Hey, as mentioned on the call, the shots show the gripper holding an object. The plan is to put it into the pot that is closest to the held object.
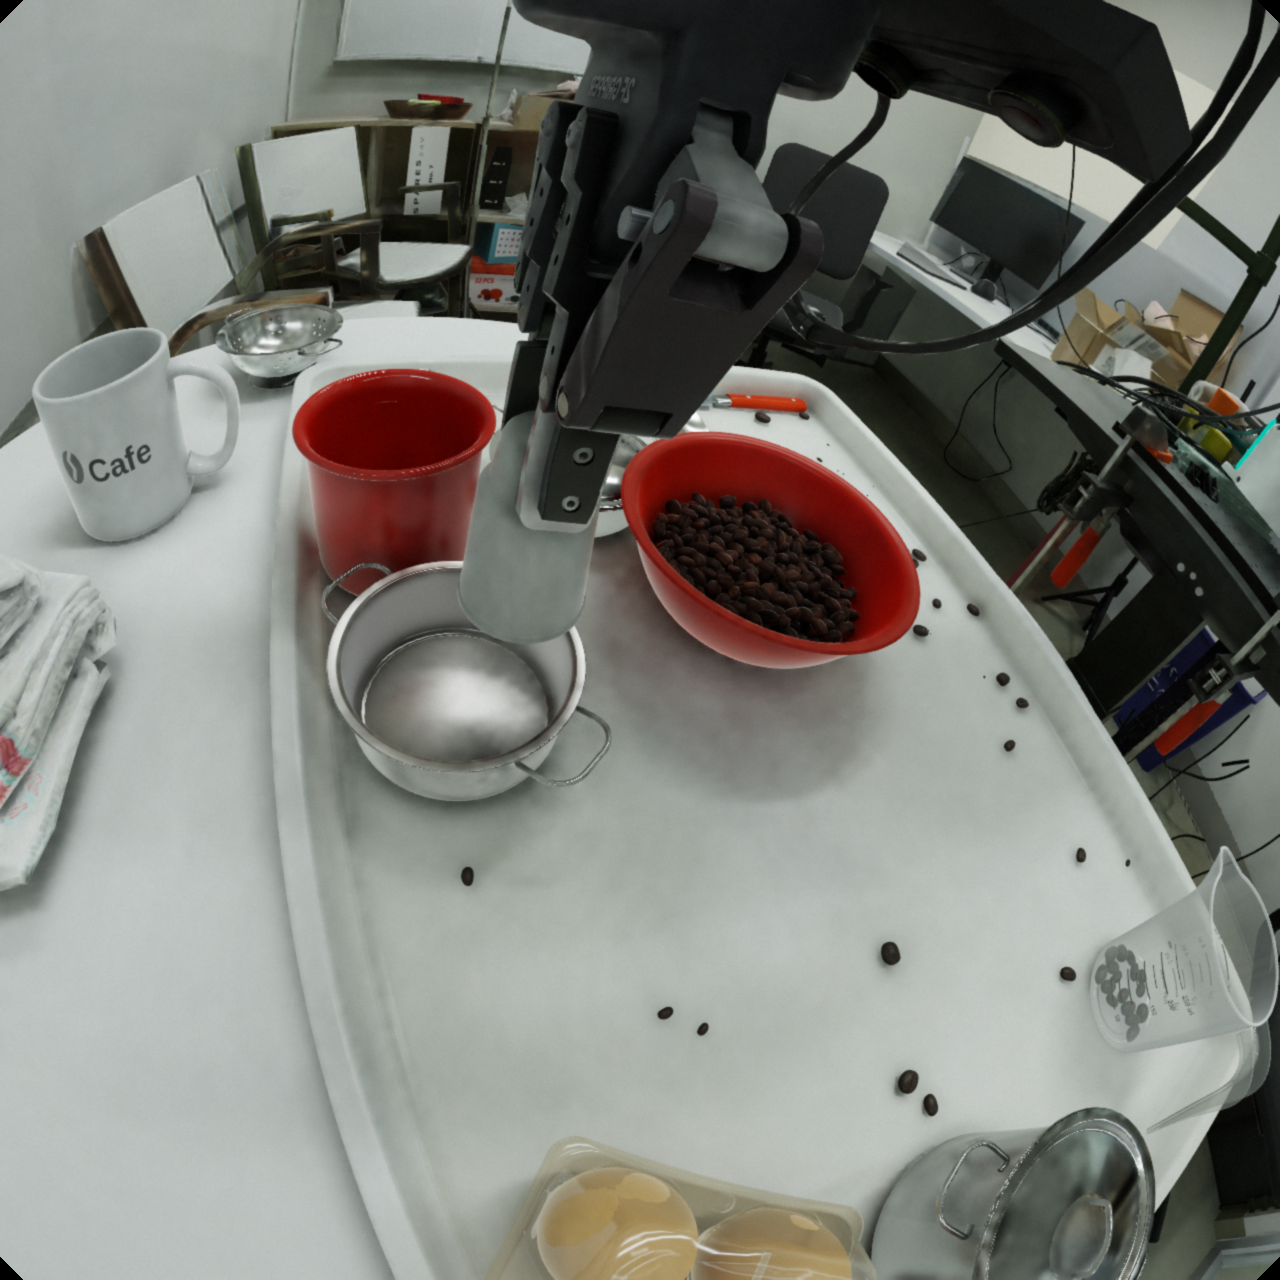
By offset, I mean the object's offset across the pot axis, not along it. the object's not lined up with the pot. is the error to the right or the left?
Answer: to the right

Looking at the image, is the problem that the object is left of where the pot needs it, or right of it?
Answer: It's right of it.

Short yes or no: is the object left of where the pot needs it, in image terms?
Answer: No

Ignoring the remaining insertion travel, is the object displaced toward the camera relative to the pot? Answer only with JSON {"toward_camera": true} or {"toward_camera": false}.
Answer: {"toward_camera": false}

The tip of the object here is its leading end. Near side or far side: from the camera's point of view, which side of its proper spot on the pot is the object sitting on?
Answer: Far side
